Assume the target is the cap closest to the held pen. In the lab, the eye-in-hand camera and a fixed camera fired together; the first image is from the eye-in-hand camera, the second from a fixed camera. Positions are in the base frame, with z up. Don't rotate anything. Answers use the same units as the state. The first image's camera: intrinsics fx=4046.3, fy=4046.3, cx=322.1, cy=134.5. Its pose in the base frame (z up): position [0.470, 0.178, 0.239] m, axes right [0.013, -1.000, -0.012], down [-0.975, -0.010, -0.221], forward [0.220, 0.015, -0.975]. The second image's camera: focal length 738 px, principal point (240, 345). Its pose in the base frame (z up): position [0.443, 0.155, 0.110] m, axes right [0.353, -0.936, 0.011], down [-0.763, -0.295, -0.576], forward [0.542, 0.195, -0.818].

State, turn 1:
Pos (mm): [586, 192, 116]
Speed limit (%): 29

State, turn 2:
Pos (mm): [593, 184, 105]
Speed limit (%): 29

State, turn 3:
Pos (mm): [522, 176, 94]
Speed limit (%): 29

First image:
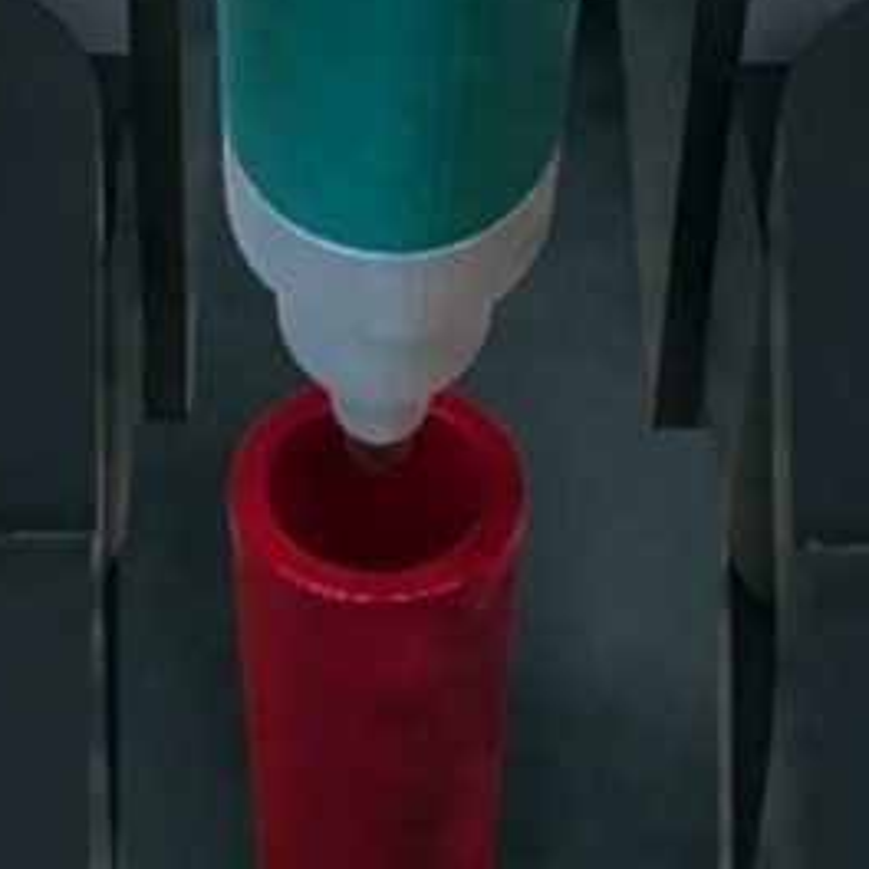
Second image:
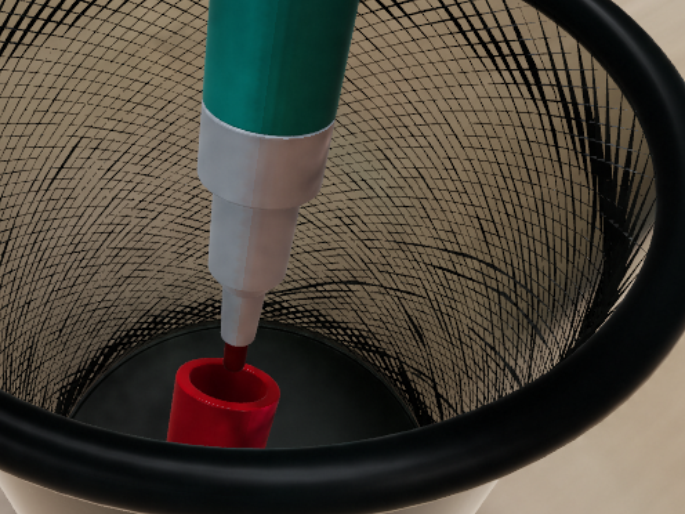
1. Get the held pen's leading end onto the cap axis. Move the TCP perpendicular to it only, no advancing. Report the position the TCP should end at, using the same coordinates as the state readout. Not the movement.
[521, 176, 95]
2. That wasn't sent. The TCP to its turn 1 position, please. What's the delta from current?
[64, 16, 22]
